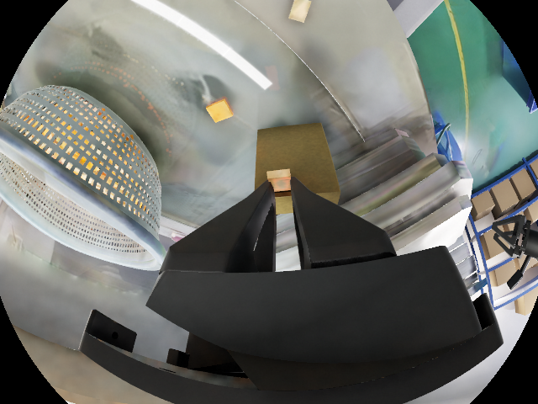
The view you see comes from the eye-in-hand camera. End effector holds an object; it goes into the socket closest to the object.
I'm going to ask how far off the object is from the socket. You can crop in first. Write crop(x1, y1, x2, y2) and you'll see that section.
crop(230, 120, 330, 220)
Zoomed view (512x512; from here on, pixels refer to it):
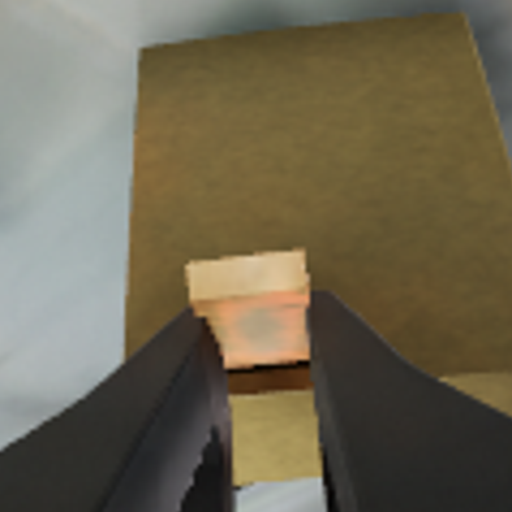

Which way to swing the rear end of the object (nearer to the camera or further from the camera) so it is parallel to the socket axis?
Further

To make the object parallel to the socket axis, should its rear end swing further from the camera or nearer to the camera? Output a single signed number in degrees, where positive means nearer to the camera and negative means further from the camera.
-21

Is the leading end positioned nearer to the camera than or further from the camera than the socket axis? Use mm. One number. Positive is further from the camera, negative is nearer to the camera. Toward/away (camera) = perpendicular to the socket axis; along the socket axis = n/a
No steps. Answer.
-2.3

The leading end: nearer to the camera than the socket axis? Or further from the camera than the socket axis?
Nearer

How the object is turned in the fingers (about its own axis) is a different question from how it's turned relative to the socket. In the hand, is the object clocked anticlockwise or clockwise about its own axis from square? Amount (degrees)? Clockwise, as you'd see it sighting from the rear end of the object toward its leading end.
0 degrees
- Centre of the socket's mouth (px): (270, 345)
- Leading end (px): (269, 348)
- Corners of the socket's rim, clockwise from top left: (211, 326), (328, 314), (333, 364), (211, 376)
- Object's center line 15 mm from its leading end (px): (258, 314)
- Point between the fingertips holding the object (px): (265, 344)
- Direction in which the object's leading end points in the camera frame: [0.15, 0.18, 0.97]
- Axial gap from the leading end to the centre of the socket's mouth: 2.7 mm
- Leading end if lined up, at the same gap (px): (268, 332)
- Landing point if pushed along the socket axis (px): (271, 360)
